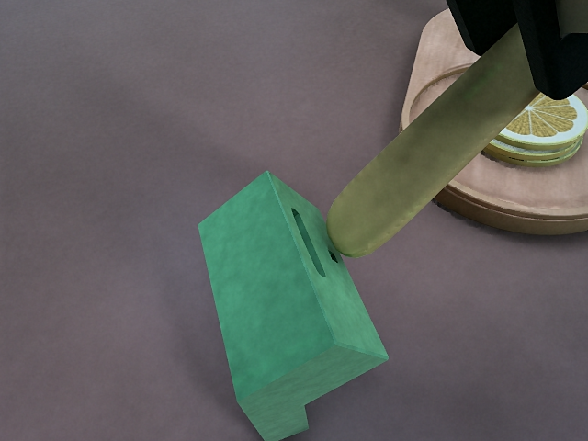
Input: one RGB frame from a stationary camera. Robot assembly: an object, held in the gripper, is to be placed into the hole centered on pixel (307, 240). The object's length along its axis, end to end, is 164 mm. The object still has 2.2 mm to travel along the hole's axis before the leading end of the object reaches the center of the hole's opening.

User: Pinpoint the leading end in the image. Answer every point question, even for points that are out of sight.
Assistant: [332, 243]

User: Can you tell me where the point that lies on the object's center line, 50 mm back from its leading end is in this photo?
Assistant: [455, 124]

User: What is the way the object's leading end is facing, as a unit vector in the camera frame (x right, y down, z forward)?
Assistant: [-0.63, 0.67, 0.39]

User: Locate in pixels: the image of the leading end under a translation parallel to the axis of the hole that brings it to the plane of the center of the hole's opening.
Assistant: [327, 246]

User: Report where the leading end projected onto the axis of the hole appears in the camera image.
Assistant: [313, 236]

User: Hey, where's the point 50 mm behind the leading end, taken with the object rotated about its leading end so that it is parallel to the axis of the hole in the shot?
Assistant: [473, 147]

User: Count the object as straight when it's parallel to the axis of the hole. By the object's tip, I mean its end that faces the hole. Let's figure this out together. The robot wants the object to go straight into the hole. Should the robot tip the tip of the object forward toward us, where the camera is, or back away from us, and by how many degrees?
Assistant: Forward toward us, 7 degrees.

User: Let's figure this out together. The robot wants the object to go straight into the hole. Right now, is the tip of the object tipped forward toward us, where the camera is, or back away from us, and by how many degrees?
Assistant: Back away from us, 7 degrees.

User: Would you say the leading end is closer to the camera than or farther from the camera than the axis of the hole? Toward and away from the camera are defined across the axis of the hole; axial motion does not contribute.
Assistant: farther

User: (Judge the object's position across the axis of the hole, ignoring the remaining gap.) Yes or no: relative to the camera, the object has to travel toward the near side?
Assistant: Yes

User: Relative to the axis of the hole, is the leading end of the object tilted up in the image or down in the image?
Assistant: down

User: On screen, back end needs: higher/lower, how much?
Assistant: Lower, 9°

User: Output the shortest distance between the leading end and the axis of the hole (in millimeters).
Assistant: 14.7 mm
